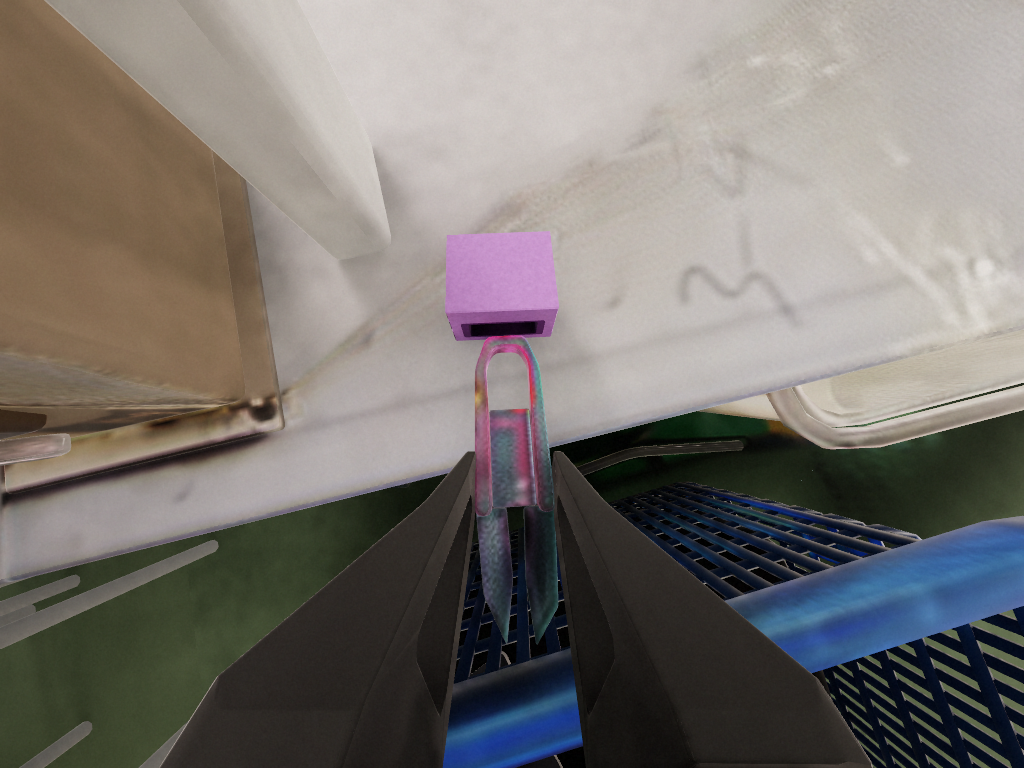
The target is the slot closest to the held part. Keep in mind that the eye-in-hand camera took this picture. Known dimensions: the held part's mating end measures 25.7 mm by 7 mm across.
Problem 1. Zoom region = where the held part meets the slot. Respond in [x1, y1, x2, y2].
[380, 270, 700, 590]
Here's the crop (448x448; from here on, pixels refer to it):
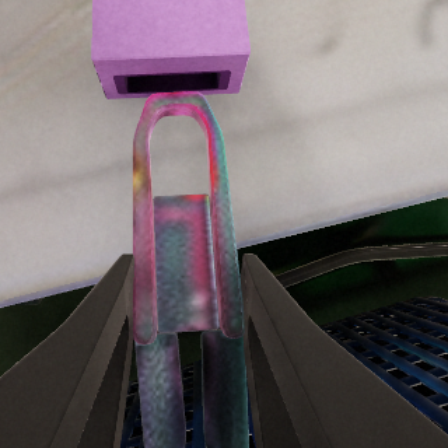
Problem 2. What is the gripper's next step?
Shift the held part 1.7 mm to the near side. Then slide it straight in.
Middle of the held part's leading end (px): (175, 96)
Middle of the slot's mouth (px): (172, 82)
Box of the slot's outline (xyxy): [123, 72, 221, 92]
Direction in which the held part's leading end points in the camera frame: [-0.06, -0.94, 0.32]
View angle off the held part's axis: 63°
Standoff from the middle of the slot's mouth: 3.8 mm
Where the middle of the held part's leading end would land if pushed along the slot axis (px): (175, 85)
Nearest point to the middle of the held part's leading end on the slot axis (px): (173, 94)
